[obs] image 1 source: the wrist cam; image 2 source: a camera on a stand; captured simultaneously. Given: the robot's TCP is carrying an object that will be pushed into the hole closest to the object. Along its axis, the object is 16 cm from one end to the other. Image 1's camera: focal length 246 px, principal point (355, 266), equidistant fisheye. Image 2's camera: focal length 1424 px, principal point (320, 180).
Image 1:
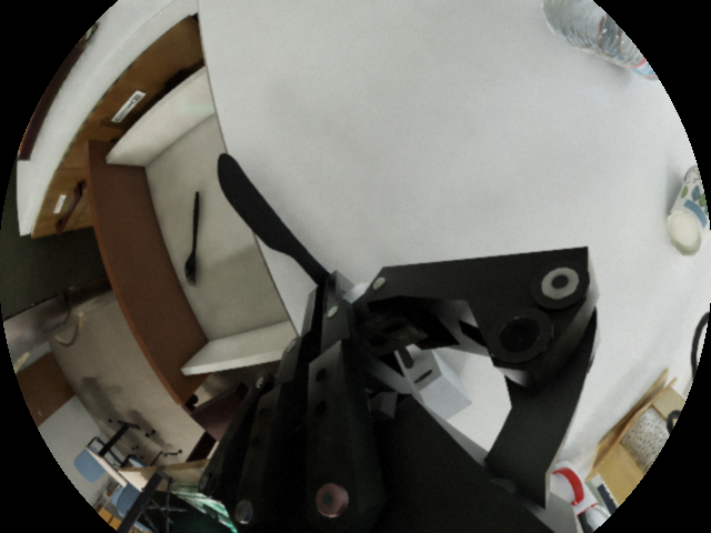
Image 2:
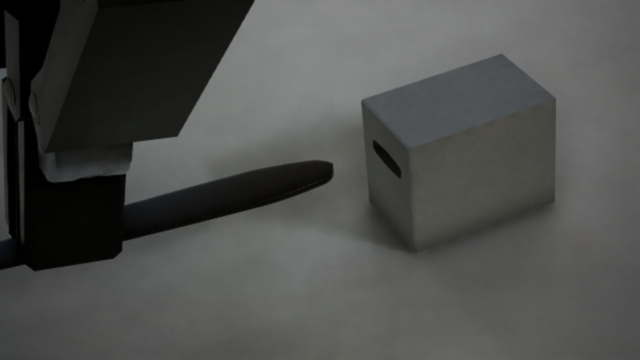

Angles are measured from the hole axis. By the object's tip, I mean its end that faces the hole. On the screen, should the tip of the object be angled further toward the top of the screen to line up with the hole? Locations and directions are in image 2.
Yes
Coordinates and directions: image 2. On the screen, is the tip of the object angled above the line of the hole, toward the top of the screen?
No
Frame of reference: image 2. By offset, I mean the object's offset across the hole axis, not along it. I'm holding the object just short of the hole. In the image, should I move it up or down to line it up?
down
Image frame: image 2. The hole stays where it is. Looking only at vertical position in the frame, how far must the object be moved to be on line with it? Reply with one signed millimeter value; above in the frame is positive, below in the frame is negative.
-2 mm
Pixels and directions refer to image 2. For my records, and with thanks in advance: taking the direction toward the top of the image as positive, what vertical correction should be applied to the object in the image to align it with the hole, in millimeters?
-2 mm
